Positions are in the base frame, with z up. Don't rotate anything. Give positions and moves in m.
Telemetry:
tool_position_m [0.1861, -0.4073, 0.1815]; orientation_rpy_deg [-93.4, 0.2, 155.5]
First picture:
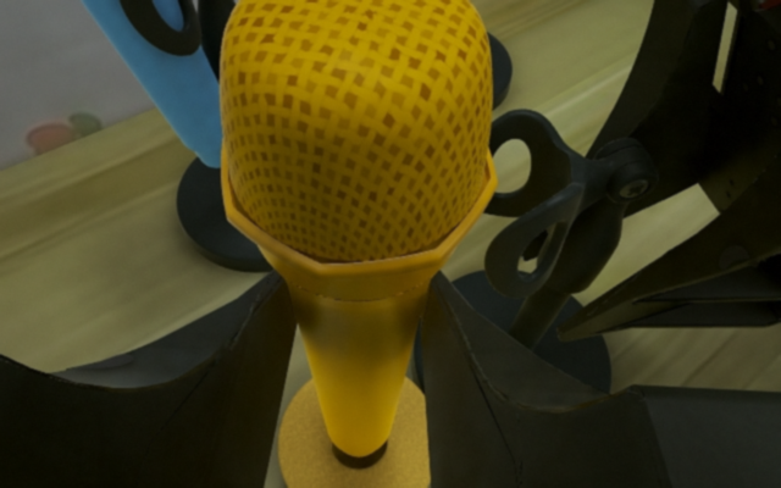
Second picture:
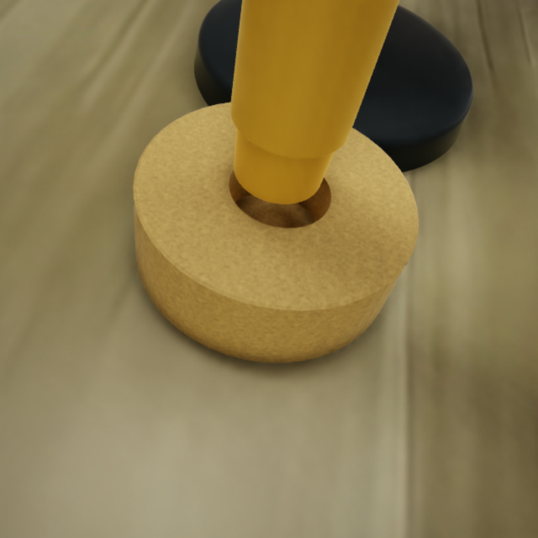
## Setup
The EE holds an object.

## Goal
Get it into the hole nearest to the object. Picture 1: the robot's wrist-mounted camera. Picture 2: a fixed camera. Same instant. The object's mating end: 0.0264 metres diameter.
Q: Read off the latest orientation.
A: [-93.4, 0.2, 155.5]
